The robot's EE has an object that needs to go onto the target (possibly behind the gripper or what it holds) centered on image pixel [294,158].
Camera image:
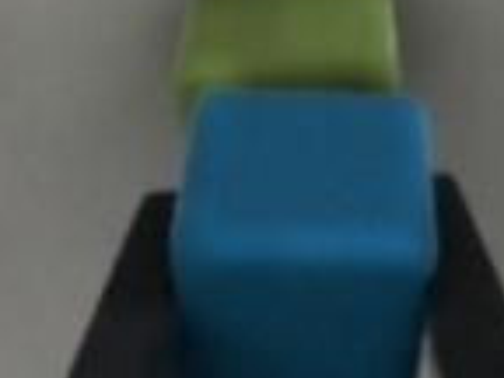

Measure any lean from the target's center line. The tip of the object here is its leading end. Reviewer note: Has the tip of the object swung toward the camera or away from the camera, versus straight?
The tip has swung 4° toward the camera.

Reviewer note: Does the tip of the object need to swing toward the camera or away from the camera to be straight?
The tip needs to swing 4° away from the camera.

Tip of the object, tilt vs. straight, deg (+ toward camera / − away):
4°

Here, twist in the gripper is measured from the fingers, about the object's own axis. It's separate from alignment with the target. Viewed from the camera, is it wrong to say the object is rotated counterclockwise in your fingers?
Yes

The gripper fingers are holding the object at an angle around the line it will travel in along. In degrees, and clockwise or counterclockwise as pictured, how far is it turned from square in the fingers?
7 degrees, clockwise

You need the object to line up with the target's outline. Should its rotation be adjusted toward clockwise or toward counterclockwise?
It should be adjusted toward counterclockwise.

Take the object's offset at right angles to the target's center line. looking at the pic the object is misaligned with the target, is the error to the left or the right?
to the right

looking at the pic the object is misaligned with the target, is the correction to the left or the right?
to the left
